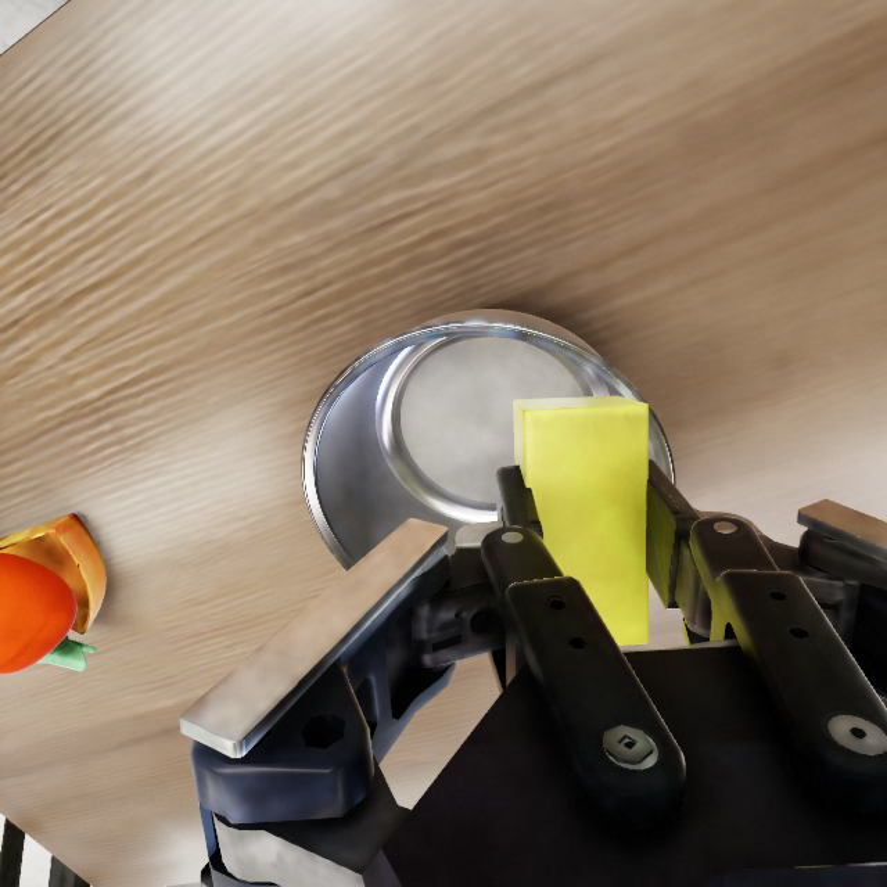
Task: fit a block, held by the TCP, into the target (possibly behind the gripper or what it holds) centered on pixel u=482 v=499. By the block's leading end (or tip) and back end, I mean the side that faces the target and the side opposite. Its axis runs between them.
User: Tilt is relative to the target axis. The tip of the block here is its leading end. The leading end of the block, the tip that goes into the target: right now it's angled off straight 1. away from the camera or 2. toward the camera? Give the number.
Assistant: 1
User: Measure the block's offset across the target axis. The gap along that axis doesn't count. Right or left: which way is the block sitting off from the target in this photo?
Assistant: right
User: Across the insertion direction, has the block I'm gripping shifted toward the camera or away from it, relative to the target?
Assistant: It has shifted toward the camera.
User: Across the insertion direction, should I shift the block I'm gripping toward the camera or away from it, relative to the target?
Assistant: I should shift it away from the camera.
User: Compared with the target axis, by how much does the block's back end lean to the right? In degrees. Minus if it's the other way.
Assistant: 7
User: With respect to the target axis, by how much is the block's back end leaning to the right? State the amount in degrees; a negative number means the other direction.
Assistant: 7
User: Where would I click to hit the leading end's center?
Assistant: (567, 501)
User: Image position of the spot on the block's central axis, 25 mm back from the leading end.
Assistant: (585, 527)
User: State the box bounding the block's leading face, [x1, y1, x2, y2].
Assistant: [512, 394, 619, 603]
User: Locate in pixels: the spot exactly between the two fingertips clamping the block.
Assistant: (574, 495)
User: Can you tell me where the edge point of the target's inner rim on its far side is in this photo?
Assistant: (479, 627)
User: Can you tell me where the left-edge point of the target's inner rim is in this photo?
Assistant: (310, 487)
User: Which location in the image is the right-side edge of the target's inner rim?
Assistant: (665, 512)
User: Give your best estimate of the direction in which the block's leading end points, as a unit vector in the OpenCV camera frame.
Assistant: [0.01, -0.16, 0.99]
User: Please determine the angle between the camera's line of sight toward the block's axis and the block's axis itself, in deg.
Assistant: 18°
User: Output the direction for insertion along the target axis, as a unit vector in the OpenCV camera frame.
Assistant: [0.14, -0.50, 0.85]
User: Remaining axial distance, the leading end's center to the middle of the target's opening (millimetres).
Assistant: 15.5 mm
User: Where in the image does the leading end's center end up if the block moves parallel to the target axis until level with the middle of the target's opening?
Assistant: (566, 472)
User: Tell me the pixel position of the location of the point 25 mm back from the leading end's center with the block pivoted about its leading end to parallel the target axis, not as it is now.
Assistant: (569, 559)
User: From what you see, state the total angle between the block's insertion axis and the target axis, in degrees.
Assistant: 22°
